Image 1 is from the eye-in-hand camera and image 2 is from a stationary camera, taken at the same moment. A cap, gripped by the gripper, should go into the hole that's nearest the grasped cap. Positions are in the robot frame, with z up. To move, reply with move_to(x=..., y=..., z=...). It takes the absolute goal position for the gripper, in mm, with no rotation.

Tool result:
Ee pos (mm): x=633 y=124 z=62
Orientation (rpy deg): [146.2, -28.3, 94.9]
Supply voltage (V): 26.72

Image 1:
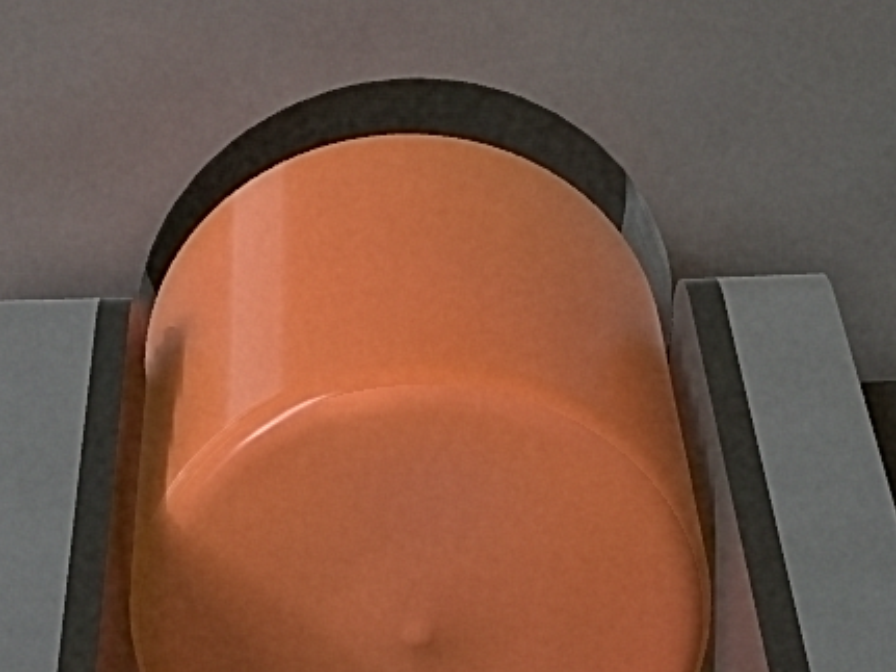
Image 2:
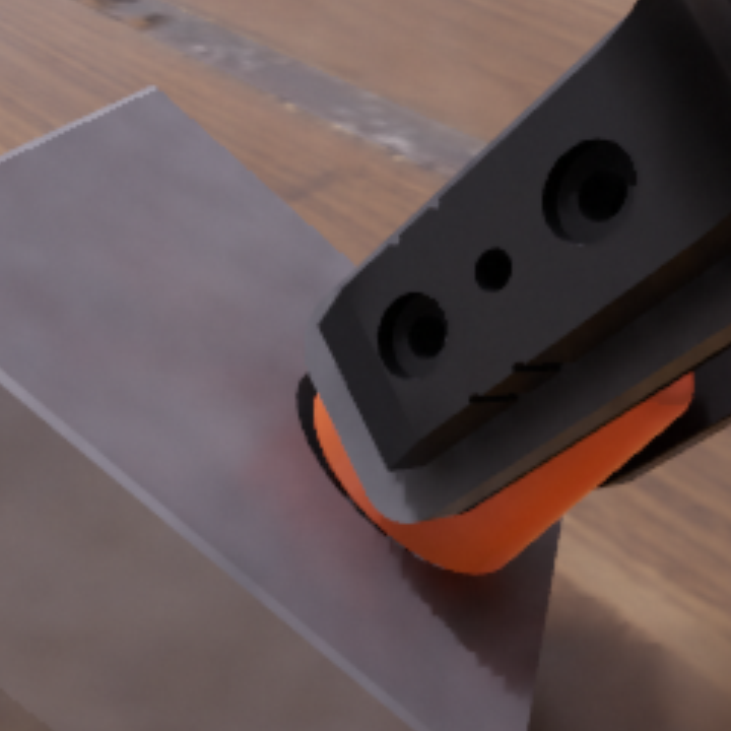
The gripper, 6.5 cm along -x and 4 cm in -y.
move_to(x=568, y=84, z=62)
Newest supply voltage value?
26.72 V
